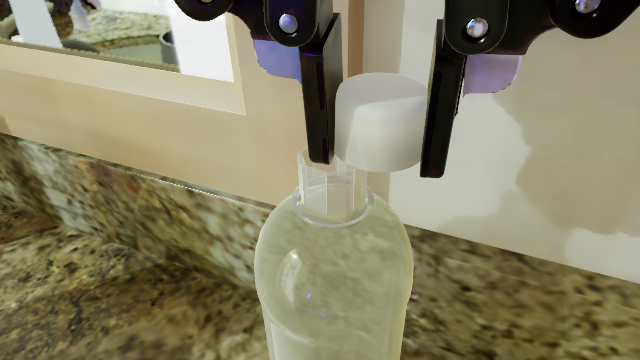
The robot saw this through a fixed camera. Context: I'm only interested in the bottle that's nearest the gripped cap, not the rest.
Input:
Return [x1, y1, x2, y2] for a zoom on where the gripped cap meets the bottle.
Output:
[190, 0, 490, 300]
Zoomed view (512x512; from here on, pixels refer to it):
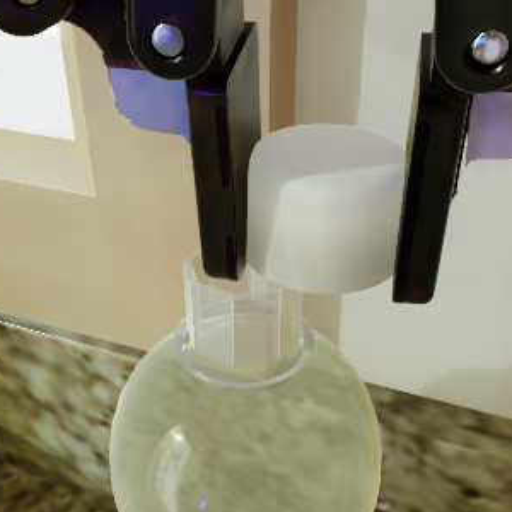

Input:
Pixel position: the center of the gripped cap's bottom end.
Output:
(321,251)

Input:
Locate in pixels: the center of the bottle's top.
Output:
(242,264)

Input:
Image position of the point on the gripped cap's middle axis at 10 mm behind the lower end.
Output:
(325,201)

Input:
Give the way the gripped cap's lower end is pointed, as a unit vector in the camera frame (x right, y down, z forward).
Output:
[0.01, 0.82, 0.57]

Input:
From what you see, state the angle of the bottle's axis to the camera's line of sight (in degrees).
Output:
58.0

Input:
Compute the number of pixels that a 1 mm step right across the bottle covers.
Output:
5.4

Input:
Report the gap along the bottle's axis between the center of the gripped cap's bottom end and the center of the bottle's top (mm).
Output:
4.4

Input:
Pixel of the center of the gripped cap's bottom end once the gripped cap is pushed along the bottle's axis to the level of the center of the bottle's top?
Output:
(320,272)

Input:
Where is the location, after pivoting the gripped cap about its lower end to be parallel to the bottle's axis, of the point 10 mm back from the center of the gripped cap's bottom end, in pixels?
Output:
(324,201)

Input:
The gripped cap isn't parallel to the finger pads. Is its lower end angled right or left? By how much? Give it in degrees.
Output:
1.0° left

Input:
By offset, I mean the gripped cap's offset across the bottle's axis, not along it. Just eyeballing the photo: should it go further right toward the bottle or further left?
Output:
It should go further left.

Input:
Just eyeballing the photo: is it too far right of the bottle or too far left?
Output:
It's too far right.

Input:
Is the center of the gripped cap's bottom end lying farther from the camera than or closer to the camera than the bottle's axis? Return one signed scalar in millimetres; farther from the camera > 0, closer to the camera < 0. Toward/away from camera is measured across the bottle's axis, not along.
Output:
-2.3

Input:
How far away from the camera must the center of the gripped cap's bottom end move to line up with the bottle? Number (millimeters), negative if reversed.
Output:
2.3

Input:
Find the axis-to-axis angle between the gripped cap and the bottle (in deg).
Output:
1.2
